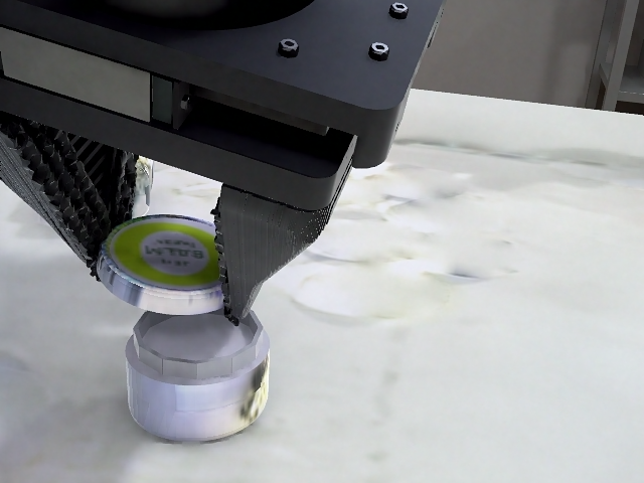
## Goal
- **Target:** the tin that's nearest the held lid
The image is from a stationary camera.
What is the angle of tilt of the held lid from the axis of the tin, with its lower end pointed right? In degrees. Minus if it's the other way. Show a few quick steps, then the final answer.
Lower end at (173, 270)
10 mm back along its center line: (178, 241)
If it were straight, that would be at (173, 238)
The difference has a component of 5.6 px right
At about 3.68 px/mm, that's 5.6 / 3.68 = 1.5 mm
Its tail end leans asin(1.5 / 10) = 9° that way, so its lower end points left
=> -9
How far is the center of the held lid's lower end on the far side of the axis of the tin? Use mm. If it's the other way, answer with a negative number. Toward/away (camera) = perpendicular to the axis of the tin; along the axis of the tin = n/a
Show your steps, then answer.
Lower end at (173, 270), tin at (198, 327)
Gap along the axis ≈ 12.2 mm
Pushed straight on, it lands at (174, 308)
Its miss has a component of 20.1 px farther from the camera
Scale that way ≈ 1.8 px/mm
Offset = 20.1 / 1.8 = 11.2 mm
=> 11.2
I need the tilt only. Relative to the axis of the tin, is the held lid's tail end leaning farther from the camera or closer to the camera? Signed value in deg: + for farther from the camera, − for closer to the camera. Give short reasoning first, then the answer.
If it were straight, the held lid would be seen about 63° from end-on
It's seen about 55° from end-on
Its tail end leans 63 - 55 = 8° closer to the camera, so its lower end points farther from the camera
=> -8
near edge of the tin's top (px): (200, 363)
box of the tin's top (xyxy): [134, 296, 262, 363]
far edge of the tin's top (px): (197, 296)
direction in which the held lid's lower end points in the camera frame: [-0.23, 0.83, 0.51]
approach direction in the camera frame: [-0.06, 0.91, 0.42]
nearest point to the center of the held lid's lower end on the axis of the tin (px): (198, 288)
